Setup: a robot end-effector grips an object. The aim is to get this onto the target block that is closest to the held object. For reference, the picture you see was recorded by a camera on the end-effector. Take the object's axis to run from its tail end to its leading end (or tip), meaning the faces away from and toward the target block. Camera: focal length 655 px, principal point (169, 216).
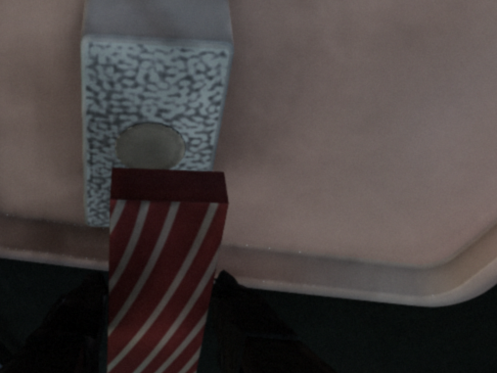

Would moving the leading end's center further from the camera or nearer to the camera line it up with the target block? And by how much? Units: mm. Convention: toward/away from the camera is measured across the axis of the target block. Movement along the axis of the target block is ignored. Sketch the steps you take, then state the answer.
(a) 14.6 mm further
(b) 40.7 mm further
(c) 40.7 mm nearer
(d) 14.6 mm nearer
Leading end at (157, 279), target block at (149, 151)
Gap along the axis ≈ 31.7 mm
Pushed straight on, it lands at (156, 187)
Its miss has a component of 35.4 px further from the camera
Scale that way ≈ 2.42 px/mm
Offset = 35.4 / 2.42 = 14.6 mm
=> d

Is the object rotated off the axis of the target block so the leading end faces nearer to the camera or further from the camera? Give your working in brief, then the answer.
If it were straight, the object would be seen about 57° from end-on
It's seen about 50° from end-on
Its tail end leans 57 - 50 = 7° nearer to the camera, so its leading end points further from the camera
=> Further
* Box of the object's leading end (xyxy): [108, 163, 223, 362]
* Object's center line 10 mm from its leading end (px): (157, 310)
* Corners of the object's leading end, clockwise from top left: (112, 163), (223, 168), (189, 362), (108, 360)
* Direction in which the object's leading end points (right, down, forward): [-0.02, -0.70, 0.71]
